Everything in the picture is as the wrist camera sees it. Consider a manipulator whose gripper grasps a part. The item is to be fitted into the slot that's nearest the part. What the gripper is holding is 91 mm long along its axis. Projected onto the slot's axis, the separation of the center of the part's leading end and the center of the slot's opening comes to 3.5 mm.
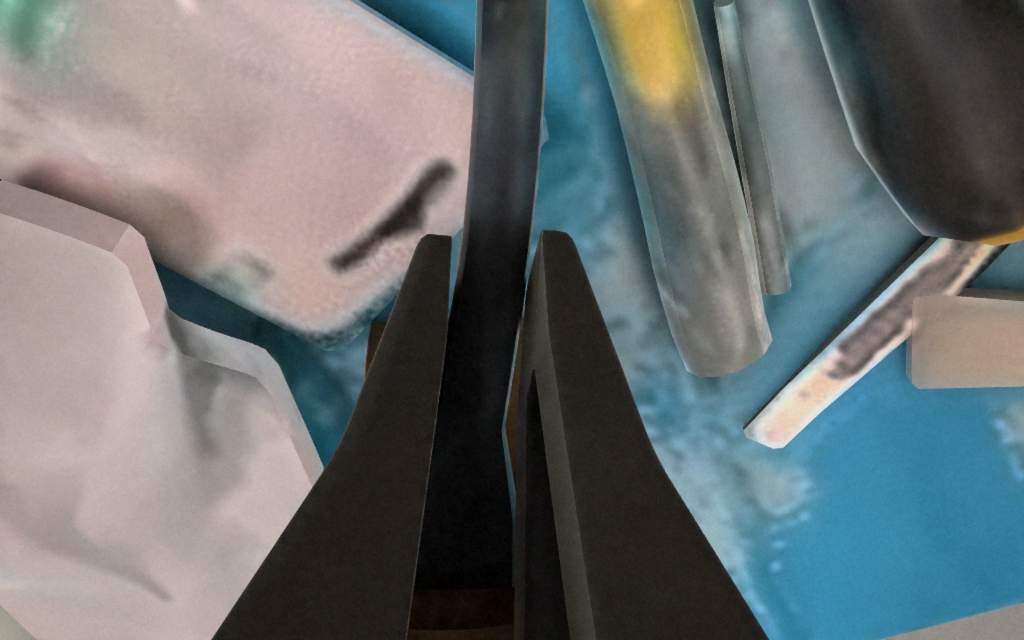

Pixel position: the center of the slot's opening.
[456, 600]
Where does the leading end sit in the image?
[452, 581]
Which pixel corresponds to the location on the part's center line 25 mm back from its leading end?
[465, 395]
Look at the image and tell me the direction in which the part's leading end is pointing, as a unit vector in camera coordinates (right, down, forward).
[-0.07, 0.98, 0.20]
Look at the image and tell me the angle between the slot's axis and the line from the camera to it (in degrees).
42.6
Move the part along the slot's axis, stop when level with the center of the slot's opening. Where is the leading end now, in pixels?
[453, 600]
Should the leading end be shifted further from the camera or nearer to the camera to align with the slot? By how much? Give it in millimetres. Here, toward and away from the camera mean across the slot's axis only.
0.1 mm nearer
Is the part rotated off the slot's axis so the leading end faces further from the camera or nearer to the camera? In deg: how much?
19.9° nearer
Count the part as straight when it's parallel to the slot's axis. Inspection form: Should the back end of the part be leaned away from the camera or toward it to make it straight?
The back end should be leaned 19.9° toward the camera.
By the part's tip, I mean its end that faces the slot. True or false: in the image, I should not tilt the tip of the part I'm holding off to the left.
True
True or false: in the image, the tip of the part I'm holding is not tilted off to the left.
False
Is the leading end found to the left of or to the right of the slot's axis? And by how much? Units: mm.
0.4 mm left
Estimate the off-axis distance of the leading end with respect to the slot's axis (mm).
0.4
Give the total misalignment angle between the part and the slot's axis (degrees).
20.6
